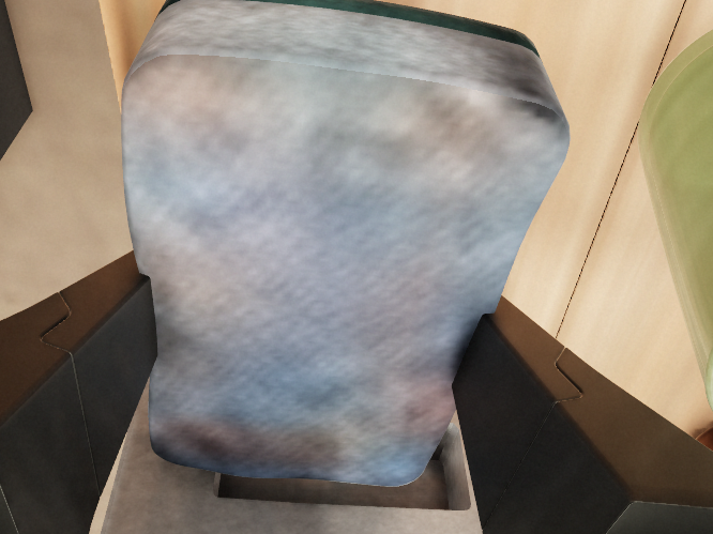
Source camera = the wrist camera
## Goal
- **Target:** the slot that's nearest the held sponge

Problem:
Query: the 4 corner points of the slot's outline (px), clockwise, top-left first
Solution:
(224, 407), (458, 423), (472, 512), (211, 498)
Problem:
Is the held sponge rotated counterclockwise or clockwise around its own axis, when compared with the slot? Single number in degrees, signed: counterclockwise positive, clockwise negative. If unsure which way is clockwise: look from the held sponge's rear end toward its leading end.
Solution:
-1
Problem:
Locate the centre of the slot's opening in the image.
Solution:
(343, 458)
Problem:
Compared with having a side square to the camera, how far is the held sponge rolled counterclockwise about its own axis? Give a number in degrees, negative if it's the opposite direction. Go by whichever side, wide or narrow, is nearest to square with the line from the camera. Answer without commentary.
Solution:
4
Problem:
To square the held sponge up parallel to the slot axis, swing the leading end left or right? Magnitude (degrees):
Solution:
1° right
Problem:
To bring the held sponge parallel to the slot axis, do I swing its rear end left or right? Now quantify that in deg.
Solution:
1° left
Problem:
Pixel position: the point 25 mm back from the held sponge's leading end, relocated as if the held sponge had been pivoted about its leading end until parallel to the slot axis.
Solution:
(297, 377)
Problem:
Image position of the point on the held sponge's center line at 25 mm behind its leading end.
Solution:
(299, 378)
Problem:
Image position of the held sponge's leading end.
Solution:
(290, 437)
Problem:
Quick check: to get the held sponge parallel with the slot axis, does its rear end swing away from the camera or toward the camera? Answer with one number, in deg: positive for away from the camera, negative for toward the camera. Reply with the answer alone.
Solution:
1
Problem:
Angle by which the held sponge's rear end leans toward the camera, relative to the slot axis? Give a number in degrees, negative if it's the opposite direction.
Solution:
1
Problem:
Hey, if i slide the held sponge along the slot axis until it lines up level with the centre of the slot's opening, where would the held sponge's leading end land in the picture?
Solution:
(288, 454)
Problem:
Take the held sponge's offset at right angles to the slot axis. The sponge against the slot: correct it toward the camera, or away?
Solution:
away
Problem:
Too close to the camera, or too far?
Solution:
Too close.
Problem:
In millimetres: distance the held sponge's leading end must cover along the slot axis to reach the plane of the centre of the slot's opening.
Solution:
7.9 mm
